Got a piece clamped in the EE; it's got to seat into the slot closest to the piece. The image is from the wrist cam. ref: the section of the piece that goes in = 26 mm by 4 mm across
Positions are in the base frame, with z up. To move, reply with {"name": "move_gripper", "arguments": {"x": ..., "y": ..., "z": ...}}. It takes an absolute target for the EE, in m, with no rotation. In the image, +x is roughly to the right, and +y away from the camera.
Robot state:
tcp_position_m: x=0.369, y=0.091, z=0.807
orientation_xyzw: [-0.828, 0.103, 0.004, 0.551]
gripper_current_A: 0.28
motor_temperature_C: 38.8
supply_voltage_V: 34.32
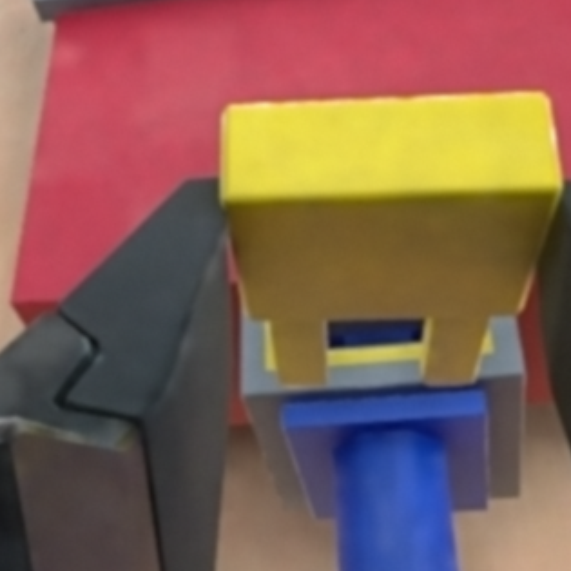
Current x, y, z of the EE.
x=0.369, y=0.091, z=0.807

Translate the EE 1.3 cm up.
{"name": "move_gripper", "arguments": {"x": 0.369, "y": 0.091, "z": 0.820}}

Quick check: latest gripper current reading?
0.28 A

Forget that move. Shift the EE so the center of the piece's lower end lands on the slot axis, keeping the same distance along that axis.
{"name": "move_gripper", "arguments": {"x": 0.372, "y": 0.106, "z": 0.807}}
